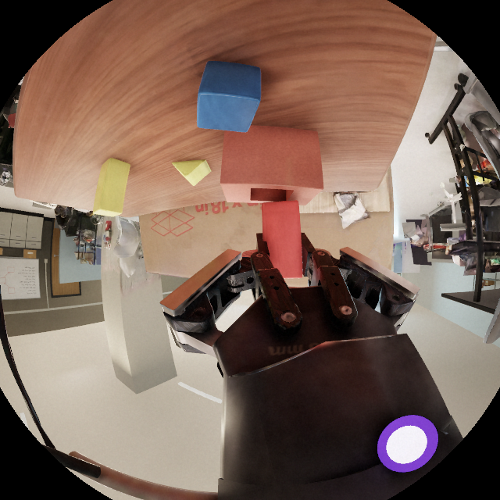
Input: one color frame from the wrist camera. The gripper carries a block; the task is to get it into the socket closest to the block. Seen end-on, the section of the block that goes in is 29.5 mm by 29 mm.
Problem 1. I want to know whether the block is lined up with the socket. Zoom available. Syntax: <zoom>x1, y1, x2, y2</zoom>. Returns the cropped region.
<zoom>200, 180, 350, 330</zoom>
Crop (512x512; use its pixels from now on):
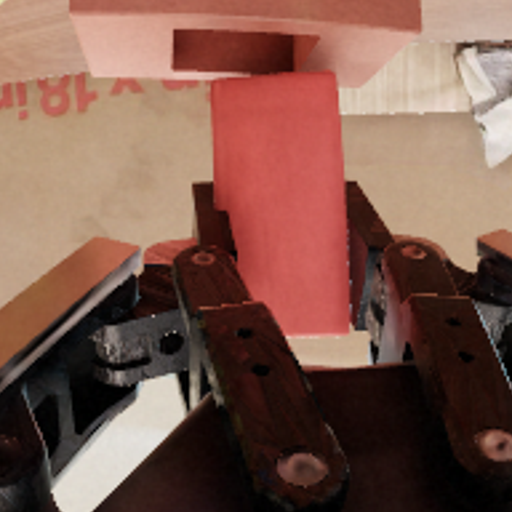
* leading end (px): (276, 88)
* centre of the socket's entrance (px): (240, 54)
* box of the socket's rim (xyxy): [171, 28, 322, 76]
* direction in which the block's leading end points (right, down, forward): [-0.03, -1.00, 0.05]
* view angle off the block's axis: 75 degrees
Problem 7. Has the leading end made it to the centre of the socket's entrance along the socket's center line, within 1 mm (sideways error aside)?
no
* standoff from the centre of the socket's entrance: 5.9 mm
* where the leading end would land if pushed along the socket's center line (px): (276, 65)
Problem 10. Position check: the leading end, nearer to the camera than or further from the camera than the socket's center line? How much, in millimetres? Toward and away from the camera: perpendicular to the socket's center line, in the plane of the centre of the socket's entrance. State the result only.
8.9 mm further
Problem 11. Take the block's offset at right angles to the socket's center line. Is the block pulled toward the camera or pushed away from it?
pushed
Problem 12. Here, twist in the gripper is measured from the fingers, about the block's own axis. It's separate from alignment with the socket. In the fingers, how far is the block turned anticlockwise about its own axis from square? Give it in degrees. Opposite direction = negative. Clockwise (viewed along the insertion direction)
13
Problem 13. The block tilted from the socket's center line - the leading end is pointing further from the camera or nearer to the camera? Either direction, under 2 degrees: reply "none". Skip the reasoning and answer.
none
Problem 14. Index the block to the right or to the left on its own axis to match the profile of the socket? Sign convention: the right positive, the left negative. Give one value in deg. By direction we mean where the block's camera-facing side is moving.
13
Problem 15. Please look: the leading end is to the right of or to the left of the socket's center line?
right
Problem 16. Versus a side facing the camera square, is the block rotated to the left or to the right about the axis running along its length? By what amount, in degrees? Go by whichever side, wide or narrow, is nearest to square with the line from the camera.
3 degrees left
